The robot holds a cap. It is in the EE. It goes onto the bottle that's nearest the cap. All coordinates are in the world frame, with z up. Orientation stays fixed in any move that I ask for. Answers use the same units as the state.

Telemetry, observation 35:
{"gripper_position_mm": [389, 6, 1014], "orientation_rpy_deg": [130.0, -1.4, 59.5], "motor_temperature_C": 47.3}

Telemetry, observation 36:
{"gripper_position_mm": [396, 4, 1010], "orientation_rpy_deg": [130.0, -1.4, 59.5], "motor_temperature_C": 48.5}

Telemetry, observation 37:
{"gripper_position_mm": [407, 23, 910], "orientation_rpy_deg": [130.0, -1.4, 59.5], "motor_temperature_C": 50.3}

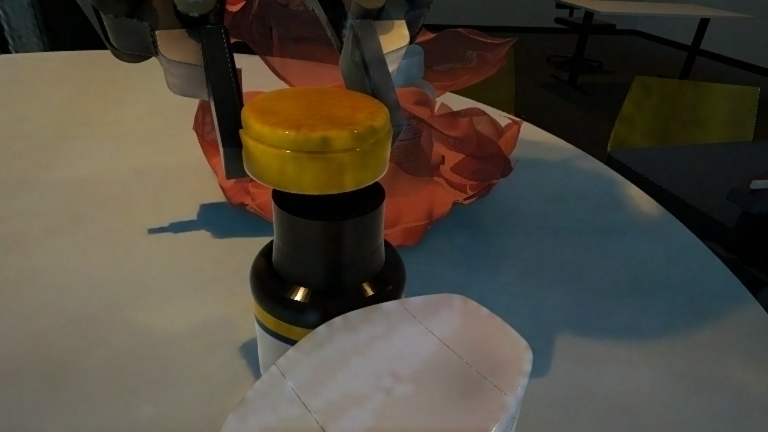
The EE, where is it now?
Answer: [407, 23, 910]
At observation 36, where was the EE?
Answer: [396, 4, 1010]
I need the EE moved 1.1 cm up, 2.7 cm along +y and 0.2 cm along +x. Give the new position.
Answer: [409, 50, 921]
